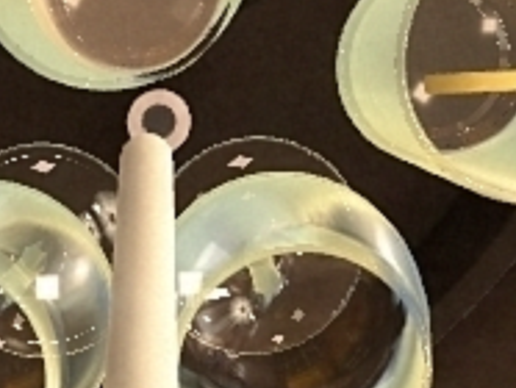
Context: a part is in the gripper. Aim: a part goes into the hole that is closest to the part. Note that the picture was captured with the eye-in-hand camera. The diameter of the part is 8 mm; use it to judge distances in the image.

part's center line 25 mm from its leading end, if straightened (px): (144, 166)
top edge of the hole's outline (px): (159, 103)
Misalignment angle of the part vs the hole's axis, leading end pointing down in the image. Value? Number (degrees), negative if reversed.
-14
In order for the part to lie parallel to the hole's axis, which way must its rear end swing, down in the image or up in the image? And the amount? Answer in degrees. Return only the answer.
14° up
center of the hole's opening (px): (158, 122)
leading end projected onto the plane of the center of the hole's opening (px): (156, 127)
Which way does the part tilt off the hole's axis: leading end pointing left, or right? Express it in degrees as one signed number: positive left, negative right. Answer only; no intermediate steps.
1
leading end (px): (146, 158)
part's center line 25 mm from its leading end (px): (145, 210)
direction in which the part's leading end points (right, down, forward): [0.08, -0.49, 0.87]
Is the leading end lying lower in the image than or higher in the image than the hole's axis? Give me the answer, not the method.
lower
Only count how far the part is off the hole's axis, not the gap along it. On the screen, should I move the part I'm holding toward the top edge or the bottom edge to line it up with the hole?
top
